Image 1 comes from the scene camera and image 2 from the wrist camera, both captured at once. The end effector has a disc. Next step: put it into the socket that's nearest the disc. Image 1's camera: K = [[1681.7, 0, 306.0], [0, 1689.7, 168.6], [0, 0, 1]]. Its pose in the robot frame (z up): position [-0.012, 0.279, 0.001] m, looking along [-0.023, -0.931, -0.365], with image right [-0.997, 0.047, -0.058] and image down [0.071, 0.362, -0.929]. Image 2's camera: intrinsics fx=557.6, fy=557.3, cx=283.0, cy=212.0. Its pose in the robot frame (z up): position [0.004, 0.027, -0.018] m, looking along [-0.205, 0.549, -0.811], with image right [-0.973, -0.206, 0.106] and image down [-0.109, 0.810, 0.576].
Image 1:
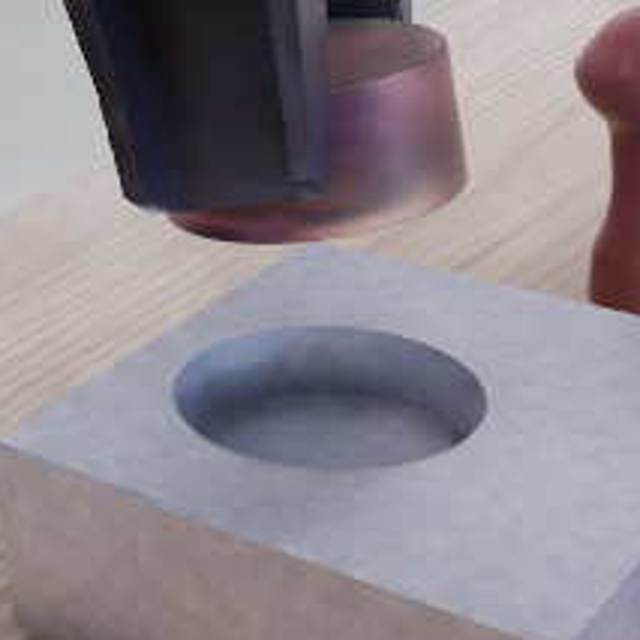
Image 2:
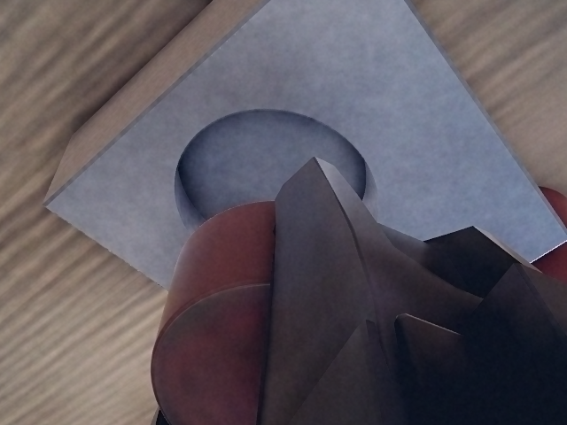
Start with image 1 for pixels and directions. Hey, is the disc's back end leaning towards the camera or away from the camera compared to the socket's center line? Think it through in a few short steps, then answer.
If it were straight, the disc would be seen about 68° from end-on
It's seen about 71° from end-on
Its back end leans 71 - 68 = 3° away from the camera, so its leading end points towards the camera
Answer: away
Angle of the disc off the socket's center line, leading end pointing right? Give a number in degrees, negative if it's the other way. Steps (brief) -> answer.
Leading end at (314, 195)
10 mm back along its center line: (301, 118)
If it were straight, that would be at (309, 119)
The difference has a component of 8.2 px left
At about 8.15 px/mm, that's 8.2 / 8.15 = 1.0 mm
Its back end leans asin(1.0 / 10) = 6° that way, so its leading end points right
Answer: 6
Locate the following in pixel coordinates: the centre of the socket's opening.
(327, 392)
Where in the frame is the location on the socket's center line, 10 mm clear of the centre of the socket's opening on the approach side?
(323, 323)
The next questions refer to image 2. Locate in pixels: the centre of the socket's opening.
(280, 205)
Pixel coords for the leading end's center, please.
(298, 307)
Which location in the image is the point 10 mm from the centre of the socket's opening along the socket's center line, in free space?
(285, 237)
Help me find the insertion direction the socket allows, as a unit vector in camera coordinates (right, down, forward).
[-0.11, -0.58, 0.81]
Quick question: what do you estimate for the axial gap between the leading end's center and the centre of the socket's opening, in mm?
27.7 mm
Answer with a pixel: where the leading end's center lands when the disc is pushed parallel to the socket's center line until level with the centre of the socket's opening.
(279, 204)
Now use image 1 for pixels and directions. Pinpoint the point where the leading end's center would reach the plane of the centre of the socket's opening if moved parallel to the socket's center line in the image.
(326, 391)
